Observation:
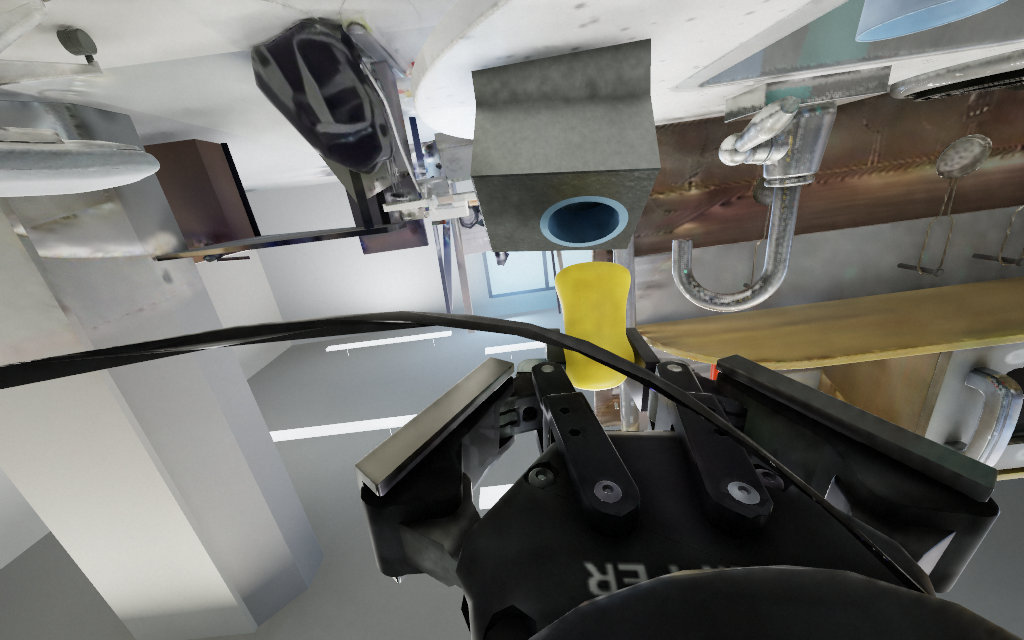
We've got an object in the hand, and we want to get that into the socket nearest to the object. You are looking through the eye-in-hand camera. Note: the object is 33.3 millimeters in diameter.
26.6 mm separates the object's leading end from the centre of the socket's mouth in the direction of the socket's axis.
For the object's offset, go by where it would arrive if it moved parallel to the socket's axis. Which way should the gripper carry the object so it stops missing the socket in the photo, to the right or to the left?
It should carry it to the left.
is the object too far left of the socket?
no
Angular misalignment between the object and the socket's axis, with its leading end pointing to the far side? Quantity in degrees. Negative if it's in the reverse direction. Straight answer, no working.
-7
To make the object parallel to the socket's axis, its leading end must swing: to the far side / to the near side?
far side
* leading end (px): (591, 273)
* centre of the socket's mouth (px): (582, 224)
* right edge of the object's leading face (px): (629, 270)
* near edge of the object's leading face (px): (590, 260)
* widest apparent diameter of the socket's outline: 73 px
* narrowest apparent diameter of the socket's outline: 41 px
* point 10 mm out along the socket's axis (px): (583, 242)
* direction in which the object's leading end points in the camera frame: [0.00, -0.98, 0.21]
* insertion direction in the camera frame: [0.03, -0.94, 0.33]
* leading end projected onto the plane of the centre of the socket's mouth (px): (588, 223)
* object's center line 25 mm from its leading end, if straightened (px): (593, 325)
